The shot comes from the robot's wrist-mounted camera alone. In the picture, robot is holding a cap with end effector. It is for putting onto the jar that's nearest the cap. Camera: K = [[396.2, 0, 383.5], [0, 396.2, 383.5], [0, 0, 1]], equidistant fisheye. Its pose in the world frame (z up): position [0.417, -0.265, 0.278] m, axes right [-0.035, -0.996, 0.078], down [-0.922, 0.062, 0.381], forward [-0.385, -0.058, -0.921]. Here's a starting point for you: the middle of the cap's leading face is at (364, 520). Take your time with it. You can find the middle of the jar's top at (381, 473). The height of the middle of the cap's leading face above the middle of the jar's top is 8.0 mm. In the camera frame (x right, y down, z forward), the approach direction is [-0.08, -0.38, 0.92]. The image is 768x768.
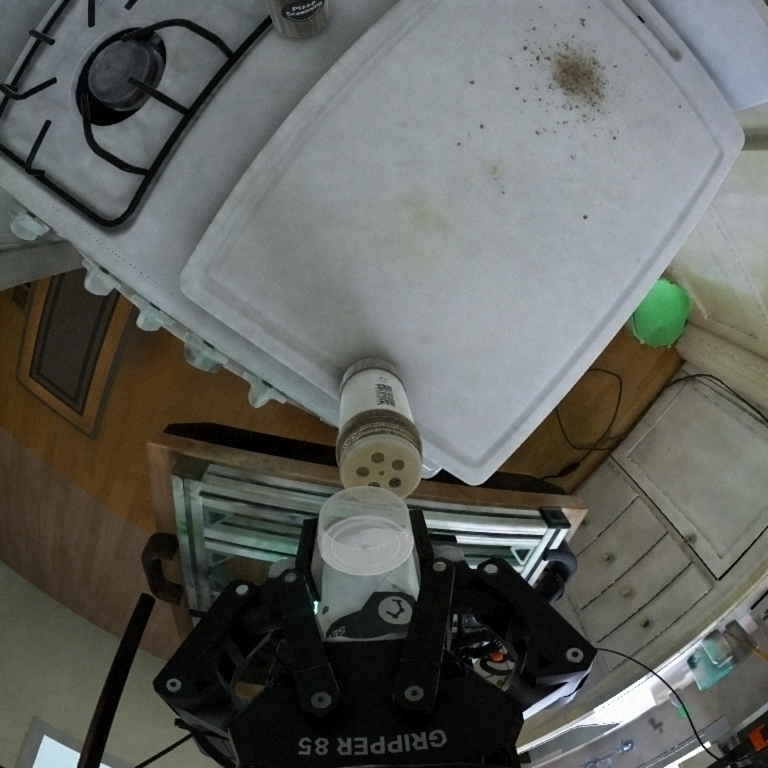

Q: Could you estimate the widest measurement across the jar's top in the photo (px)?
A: 84 px
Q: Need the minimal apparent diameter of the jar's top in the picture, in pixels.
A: 67 px
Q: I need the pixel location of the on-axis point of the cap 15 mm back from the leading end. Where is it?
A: (365, 542)
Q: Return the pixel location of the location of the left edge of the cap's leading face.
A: (319, 522)
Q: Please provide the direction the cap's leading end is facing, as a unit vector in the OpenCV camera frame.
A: [-0.07, -0.42, 0.90]
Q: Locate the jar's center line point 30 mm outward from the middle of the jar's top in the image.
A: (387, 515)
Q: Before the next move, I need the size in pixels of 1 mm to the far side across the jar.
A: 1.7
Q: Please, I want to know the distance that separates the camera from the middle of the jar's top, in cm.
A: 18.8 cm
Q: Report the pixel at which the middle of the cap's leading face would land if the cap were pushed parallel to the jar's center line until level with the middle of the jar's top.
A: (363, 509)
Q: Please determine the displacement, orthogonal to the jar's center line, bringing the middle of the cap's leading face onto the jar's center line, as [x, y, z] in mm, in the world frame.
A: [21.6, -9.7, 0.0]
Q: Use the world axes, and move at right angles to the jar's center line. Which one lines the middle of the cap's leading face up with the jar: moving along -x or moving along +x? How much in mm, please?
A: +x, 21.6 mm
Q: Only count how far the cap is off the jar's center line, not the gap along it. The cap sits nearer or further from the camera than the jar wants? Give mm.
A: Further, 21.4 mm.
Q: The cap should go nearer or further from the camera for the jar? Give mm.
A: Nearer, 21.4 mm.
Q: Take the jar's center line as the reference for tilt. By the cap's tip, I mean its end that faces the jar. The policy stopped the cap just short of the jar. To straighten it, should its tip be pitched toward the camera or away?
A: Its tip should be pitched away from the camera.
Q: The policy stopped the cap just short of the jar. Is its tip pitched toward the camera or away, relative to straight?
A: Its tip is pitched toward the camera.
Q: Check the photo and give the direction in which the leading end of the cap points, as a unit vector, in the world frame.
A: [0.04, -0.01, -1.00]
